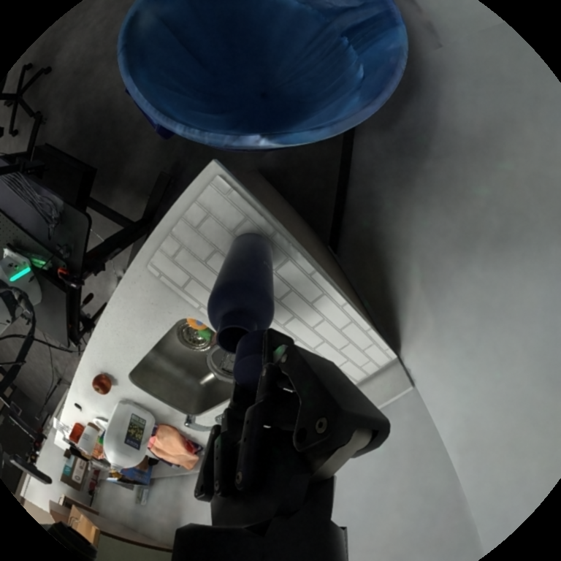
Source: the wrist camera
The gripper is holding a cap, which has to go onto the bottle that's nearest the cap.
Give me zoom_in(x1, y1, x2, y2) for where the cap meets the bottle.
zoom_in(200, 250, 380, 430)
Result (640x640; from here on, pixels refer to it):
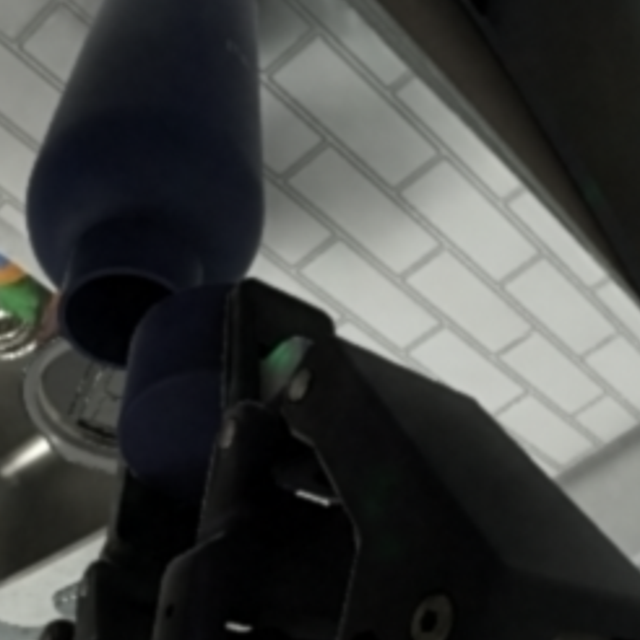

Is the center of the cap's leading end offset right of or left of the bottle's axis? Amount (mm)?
Right, 24.0 mm

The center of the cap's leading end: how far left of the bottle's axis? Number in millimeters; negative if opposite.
-24.0

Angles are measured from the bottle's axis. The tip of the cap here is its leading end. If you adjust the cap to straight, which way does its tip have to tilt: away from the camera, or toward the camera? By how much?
Toward the camera, 4 degrees

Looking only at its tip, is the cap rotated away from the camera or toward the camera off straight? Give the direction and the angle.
Away from the camera, 4°

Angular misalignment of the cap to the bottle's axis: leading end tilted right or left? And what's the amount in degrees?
Right, 1°

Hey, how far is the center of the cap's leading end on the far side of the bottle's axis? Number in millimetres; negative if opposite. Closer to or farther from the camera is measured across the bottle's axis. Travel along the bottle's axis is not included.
-16.5
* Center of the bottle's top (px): [127, 322]
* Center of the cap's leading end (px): [227, 356]
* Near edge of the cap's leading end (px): [237, 280]
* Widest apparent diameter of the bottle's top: 143 px
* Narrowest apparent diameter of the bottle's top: 102 px
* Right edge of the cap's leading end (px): [322, 364]
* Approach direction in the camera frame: [-0.05, -0.47, 0.88]
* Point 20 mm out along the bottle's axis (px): [119, 379]
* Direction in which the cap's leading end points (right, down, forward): [-0.03, -0.42, 0.91]
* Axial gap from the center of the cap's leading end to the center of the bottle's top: 25.6 mm
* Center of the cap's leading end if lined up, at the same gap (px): [116, 396]
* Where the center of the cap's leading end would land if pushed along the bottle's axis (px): [228, 282]
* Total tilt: 4°
